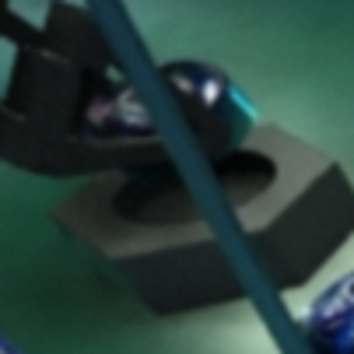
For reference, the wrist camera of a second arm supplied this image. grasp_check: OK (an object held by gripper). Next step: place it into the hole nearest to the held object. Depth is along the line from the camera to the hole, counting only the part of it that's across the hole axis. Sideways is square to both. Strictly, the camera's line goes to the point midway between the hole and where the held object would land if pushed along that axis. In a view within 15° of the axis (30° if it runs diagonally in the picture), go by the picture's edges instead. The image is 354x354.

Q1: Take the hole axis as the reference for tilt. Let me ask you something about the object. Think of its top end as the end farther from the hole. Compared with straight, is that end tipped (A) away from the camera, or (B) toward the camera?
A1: B

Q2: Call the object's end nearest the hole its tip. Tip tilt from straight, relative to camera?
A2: 4° away from the camera.

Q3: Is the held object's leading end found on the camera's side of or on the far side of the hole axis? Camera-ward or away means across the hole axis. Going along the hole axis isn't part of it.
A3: Far side

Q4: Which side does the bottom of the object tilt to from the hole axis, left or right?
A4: Right

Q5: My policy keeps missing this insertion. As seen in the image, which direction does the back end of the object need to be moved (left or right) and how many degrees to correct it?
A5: Right, 11 degrees
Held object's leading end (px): [186, 136]
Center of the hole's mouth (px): [196, 185]
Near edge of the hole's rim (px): [217, 216]
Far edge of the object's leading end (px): [163, 106]
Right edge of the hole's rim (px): [273, 161]
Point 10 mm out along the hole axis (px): [183, 166]
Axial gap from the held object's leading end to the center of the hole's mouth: 16 mm
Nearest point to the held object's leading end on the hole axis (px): [174, 154]
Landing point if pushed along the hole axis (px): [207, 167]
